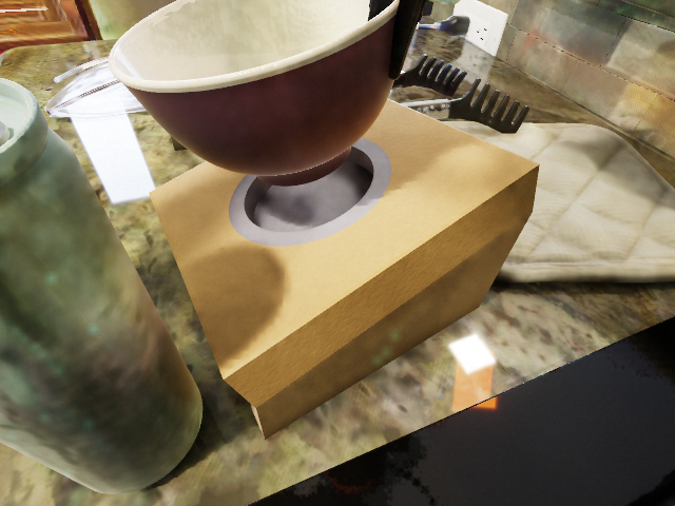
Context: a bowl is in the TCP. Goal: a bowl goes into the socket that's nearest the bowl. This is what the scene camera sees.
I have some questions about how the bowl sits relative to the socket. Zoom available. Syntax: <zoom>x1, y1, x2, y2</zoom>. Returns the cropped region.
<zoom>130, 0, 530, 400</zoom>
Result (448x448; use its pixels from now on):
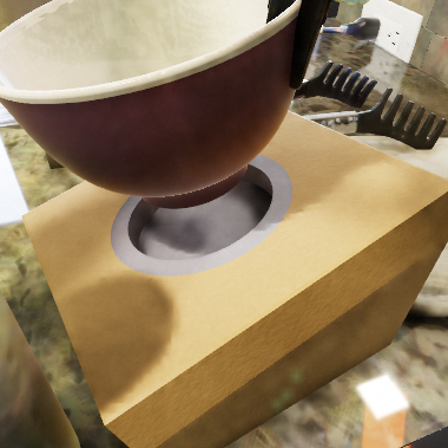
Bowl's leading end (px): (191, 171)
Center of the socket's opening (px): (198, 205)
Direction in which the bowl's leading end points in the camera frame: [0.19, 0.64, 0.75]
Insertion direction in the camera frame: [0.26, 0.65, 0.71]
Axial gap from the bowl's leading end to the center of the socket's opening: 14.1 mm
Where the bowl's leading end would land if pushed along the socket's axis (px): (201, 196)
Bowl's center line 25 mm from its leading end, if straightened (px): (171, 119)

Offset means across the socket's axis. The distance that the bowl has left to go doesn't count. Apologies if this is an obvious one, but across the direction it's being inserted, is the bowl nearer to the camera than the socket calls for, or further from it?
further

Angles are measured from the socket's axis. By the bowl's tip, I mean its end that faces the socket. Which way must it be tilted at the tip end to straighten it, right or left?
right

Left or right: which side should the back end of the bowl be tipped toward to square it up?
Left

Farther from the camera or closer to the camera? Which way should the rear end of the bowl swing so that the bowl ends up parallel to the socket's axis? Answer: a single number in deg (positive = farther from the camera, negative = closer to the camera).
3.1

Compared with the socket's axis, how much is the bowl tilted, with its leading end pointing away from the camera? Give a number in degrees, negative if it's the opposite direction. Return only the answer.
3.1
